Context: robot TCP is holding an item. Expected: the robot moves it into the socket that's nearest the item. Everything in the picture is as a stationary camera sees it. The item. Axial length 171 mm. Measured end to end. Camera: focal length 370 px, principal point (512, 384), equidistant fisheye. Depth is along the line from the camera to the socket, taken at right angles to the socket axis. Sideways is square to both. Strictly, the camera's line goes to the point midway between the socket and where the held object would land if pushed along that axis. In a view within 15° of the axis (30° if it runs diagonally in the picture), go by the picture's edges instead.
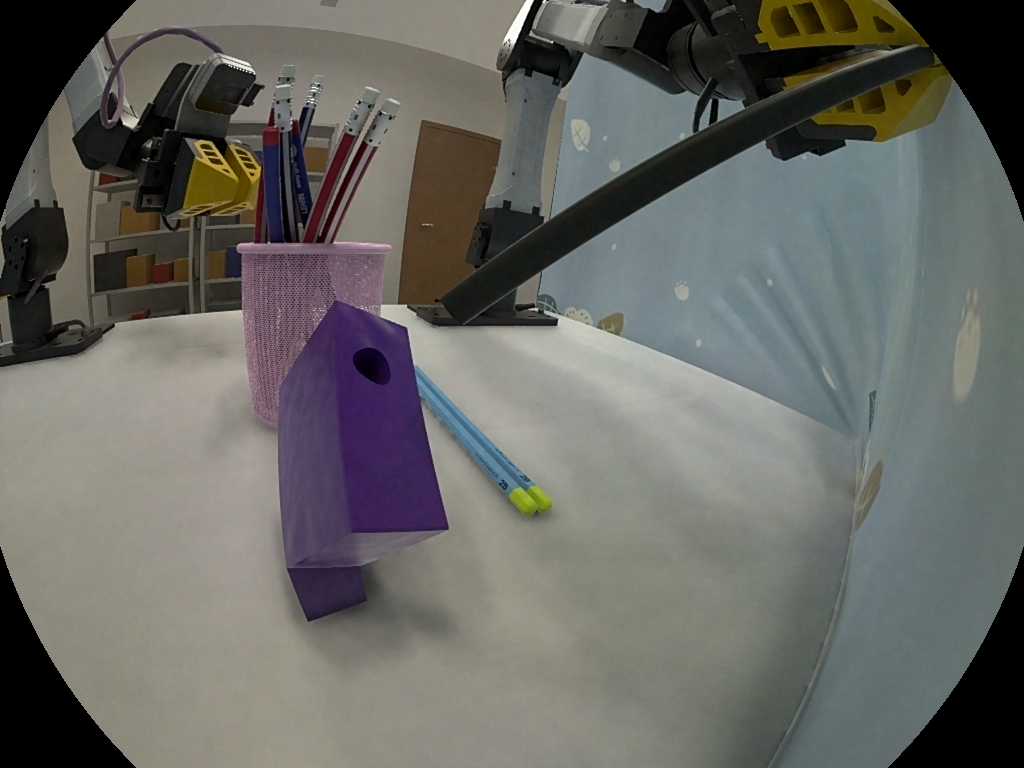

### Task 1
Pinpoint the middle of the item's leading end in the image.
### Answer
(453, 308)
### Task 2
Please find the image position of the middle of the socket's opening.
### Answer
(373, 365)
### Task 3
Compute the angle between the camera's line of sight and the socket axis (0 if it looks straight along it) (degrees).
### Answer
48.8
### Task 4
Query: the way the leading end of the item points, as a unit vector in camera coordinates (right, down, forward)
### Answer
[-0.81, 0.48, 0.34]
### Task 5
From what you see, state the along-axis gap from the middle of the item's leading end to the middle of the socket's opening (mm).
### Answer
22.2
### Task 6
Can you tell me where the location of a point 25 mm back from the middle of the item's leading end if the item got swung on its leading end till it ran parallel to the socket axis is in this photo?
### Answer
(550, 223)
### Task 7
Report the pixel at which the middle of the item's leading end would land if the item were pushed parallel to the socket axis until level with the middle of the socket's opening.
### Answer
(390, 369)
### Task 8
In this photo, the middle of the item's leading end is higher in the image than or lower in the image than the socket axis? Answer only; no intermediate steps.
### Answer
lower
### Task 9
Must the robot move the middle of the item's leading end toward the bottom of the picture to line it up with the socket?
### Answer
no
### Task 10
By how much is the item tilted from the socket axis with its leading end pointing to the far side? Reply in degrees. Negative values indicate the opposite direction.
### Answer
-5.0
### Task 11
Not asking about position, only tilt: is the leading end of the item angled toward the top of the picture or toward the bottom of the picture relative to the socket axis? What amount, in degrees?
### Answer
6.3° up
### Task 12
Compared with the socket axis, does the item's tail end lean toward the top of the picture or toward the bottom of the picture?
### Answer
down
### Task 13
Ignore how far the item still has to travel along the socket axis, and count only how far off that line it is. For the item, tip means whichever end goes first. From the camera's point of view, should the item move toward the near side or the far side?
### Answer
Toward the near side.
